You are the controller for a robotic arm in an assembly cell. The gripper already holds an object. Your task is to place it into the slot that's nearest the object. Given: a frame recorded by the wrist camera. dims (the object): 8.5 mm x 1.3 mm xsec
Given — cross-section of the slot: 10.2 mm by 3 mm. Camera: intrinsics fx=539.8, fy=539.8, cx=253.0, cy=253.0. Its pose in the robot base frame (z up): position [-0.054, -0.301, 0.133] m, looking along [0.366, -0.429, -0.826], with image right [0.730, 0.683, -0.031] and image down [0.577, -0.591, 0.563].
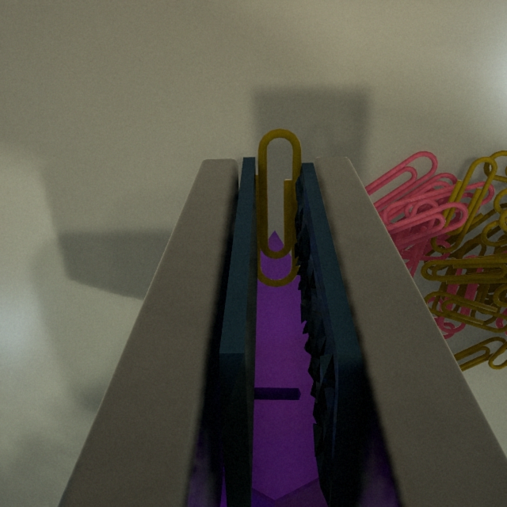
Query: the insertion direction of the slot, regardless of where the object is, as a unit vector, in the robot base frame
[0.70, -0.72, 0.00]

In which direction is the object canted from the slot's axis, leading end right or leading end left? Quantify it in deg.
0 deg

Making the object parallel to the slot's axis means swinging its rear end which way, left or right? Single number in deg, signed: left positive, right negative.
0

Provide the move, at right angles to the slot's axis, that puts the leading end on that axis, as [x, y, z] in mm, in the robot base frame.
[-0.2, -0.2, 6.9]

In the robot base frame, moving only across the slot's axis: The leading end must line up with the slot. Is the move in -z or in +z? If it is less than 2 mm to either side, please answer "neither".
+z

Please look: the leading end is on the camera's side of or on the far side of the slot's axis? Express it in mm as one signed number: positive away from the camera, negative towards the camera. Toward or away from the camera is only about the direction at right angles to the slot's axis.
7

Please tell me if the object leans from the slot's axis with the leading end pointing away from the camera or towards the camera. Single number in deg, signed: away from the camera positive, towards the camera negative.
-6

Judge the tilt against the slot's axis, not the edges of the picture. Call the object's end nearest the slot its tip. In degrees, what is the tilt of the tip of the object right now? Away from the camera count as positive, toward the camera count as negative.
-6°

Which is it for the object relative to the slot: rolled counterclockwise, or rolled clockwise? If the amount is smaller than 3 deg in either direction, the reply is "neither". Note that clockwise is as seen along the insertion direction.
neither
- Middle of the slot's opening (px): [274, 393]
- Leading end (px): [276, 287]
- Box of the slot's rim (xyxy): [248, 387, 301, 400]
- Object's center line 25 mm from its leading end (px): [275, 156]
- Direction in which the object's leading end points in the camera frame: [0.03, 0.88, 0.48]
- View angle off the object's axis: 58 deg
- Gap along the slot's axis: 21 mm
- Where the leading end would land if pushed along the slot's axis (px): [276, 367]
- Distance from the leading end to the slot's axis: 7 mm
